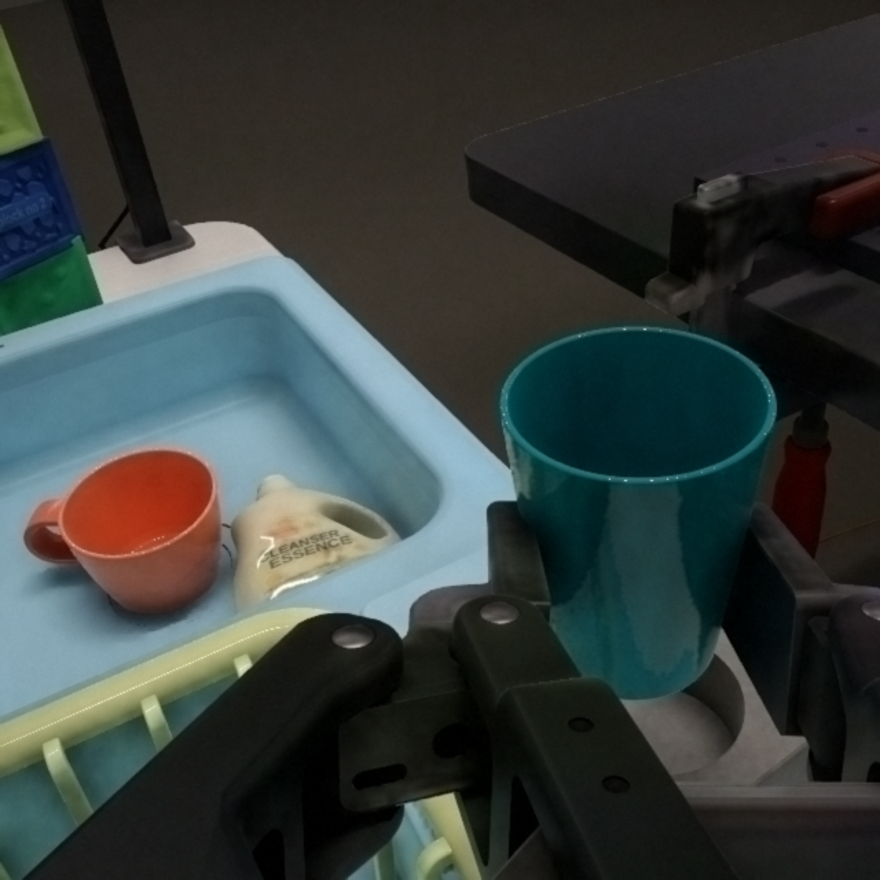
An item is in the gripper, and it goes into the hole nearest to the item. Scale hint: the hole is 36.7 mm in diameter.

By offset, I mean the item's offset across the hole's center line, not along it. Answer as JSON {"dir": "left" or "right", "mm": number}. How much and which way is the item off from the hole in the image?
{"dir": "left", "mm": 4.8}

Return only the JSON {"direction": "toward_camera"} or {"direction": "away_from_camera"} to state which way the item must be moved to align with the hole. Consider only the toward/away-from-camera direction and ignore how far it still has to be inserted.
{"direction": "away_from_camera"}

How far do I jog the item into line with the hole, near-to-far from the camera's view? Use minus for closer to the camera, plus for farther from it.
+8.8 mm
